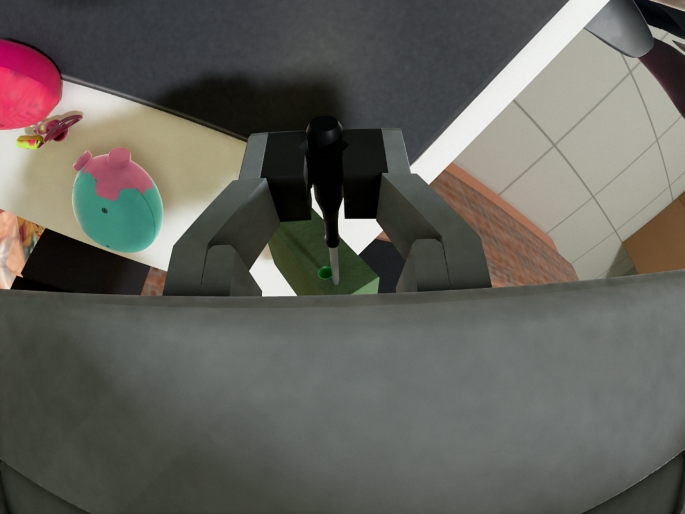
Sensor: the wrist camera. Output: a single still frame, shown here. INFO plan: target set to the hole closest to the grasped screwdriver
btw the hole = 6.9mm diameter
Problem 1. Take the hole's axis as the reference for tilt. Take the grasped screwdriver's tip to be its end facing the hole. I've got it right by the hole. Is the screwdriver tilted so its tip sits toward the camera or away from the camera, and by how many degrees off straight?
Tip away from the camera, 8°
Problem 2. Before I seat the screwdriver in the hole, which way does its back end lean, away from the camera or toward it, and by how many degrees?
Toward the camera, by 8 degrees.
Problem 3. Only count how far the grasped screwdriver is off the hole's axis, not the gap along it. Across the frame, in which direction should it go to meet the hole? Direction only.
left
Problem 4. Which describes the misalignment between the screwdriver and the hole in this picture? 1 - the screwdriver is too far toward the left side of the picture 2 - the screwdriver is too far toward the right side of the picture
2
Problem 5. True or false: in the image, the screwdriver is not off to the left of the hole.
True
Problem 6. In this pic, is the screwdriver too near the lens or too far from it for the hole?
Too near
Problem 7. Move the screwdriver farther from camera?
Yes
